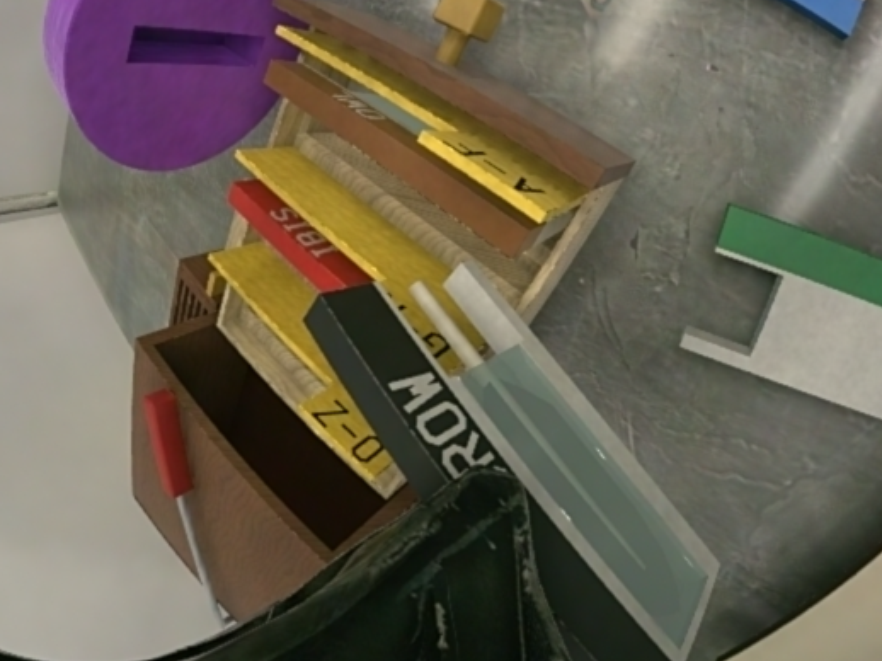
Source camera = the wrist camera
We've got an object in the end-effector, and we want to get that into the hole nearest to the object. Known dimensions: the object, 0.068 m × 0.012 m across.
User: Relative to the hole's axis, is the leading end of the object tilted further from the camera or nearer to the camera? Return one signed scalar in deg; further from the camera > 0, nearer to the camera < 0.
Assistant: +3
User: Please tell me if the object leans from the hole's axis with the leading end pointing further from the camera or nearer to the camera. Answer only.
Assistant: further
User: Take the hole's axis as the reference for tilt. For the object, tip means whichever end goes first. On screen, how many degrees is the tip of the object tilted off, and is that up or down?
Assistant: 13°, up
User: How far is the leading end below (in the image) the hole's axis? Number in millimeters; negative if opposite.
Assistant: +23.6
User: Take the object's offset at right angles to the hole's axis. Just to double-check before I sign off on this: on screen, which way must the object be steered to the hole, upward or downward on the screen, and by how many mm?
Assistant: Upward, 23.6 mm
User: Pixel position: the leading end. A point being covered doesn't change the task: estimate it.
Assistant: (398, 286)
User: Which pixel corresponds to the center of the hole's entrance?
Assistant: (200, 47)
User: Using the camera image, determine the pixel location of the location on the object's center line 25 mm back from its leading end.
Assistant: (446, 351)
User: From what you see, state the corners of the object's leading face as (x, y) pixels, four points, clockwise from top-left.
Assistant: (318, 292), (472, 259), (454, 281), (301, 320)
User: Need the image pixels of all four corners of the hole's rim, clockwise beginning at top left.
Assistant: (134, 25), (265, 36), (255, 67), (126, 63)
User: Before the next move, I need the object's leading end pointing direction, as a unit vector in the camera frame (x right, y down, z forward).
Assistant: [-0.57, -0.70, 0.42]
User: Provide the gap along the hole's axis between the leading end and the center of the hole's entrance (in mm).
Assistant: 144.4
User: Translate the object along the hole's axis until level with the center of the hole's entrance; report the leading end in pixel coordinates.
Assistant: (173, 91)
